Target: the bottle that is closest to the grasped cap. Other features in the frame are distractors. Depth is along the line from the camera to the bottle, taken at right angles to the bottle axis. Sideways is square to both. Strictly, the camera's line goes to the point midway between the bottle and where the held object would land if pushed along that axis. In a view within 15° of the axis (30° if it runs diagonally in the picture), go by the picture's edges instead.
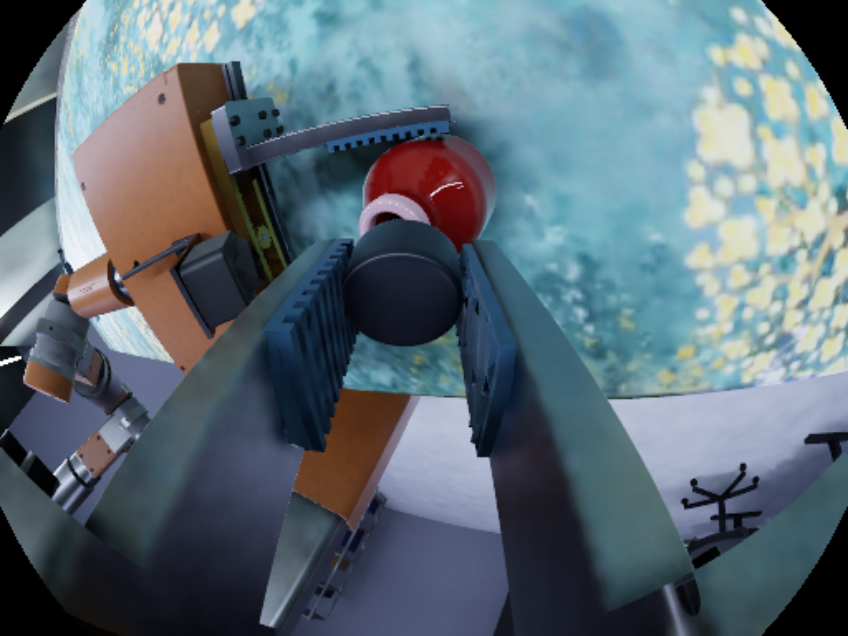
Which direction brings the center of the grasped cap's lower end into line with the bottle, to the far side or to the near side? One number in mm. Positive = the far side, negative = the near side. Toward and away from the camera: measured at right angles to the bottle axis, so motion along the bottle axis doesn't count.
+7.7
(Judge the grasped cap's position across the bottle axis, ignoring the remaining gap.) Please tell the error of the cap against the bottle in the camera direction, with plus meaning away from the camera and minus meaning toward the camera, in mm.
-7.7 mm
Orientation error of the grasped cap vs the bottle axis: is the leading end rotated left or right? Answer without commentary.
left
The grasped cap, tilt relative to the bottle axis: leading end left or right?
left
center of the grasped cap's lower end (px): (405, 268)
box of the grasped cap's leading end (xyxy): [351, 218, 459, 310]
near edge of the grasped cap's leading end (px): (439, 229)
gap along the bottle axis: 15.5 mm
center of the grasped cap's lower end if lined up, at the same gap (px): (362, 262)
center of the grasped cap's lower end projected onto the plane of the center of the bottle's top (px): (427, 240)
